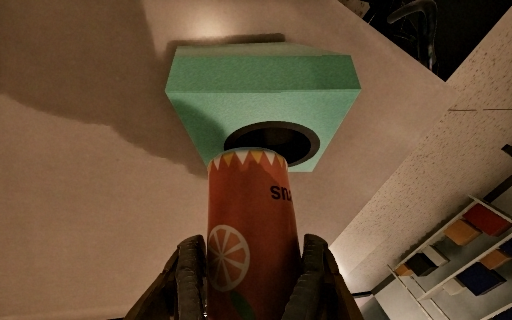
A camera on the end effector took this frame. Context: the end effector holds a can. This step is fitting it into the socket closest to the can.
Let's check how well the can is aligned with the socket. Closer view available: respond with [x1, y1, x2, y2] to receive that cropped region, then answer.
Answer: [100, 40, 380, 320]
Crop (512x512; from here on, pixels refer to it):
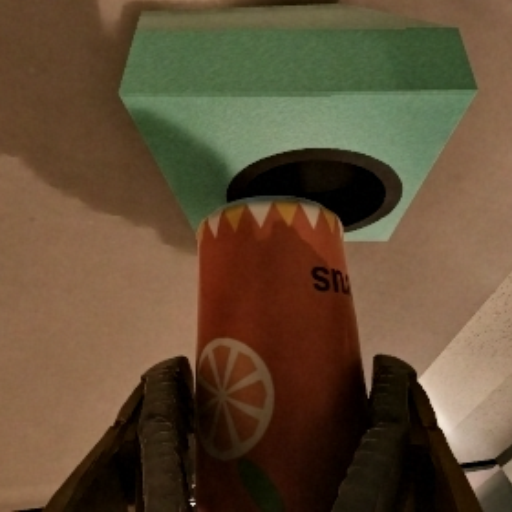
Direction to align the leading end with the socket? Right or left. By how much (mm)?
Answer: Right, 21.5 mm
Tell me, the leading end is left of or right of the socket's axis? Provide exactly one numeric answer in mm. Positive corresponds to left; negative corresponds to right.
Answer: 21.5
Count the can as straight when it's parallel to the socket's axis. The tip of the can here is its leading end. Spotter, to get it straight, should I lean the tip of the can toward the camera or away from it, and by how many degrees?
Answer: Away from the camera, 5°
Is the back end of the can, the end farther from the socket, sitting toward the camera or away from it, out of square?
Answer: Away from it
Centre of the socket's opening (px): [313, 201]
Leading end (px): [269, 219]
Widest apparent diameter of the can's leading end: 119 px
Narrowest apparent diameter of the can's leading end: 46 px
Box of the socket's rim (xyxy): [242, 159, 385, 231]
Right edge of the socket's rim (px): [384, 200]
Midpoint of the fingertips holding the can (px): [282, 368]
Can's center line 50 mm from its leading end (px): [276, 327]
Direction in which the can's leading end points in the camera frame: [-0.08, -0.92, 0.38]
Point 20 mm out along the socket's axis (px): [315, 239]
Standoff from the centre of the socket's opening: 9.3 mm
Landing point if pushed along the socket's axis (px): [269, 202]
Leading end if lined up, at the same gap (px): [314, 218]
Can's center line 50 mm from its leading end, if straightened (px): [267, 326]
